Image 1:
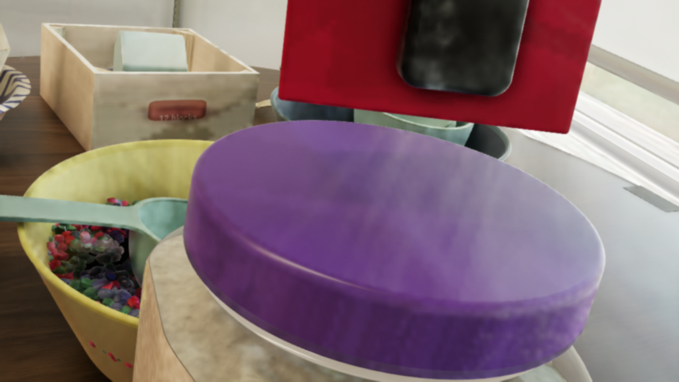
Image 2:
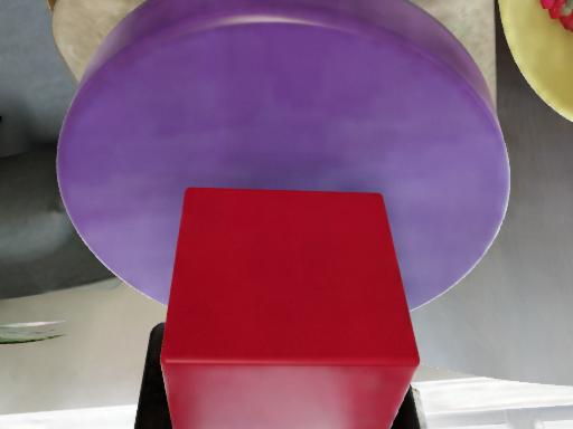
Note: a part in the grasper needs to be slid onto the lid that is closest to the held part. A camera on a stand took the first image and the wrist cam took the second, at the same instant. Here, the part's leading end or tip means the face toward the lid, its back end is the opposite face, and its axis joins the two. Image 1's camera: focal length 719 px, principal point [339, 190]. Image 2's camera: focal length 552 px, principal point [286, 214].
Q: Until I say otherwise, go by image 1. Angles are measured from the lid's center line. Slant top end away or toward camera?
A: toward
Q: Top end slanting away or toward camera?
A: away
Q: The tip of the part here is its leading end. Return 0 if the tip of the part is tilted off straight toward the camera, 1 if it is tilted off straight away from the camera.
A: 0
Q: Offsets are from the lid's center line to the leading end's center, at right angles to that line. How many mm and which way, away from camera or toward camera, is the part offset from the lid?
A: 0.8 mm toward the camera.
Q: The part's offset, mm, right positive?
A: -1.5 mm
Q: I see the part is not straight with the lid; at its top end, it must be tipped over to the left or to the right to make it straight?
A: It must be tipped to the right.
